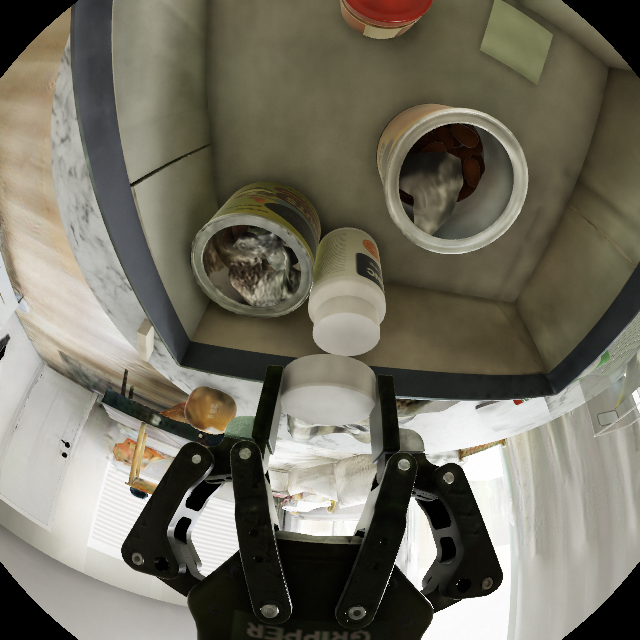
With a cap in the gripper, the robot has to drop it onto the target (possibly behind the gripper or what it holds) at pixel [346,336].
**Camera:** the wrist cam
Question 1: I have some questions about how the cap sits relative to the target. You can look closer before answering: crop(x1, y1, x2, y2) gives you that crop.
crop(230, 240, 410, 420)
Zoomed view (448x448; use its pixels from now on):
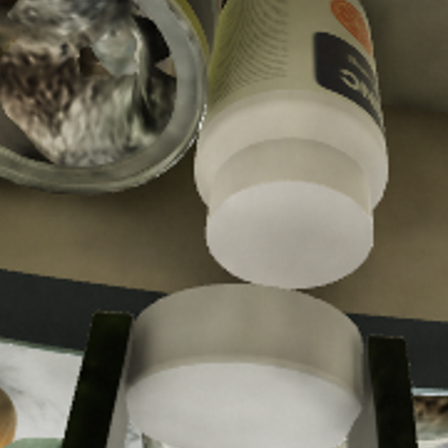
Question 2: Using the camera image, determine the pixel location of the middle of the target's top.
(289, 240)
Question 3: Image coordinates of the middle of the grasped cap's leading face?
(245, 349)
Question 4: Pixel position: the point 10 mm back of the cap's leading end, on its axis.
(242, 393)
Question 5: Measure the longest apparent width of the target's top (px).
168
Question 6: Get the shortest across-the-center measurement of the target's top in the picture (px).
107
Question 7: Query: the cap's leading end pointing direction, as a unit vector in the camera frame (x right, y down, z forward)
[0.08, -0.73, 0.67]
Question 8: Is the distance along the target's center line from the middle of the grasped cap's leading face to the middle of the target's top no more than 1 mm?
no
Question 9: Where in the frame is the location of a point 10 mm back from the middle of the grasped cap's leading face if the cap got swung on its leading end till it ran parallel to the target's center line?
(242, 393)
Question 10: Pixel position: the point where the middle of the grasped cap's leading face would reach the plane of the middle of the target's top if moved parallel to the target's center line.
(255, 216)
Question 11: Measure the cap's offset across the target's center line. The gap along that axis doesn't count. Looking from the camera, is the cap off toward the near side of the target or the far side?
Near side
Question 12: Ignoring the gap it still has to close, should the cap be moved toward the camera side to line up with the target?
No
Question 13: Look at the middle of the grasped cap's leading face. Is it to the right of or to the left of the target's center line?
left
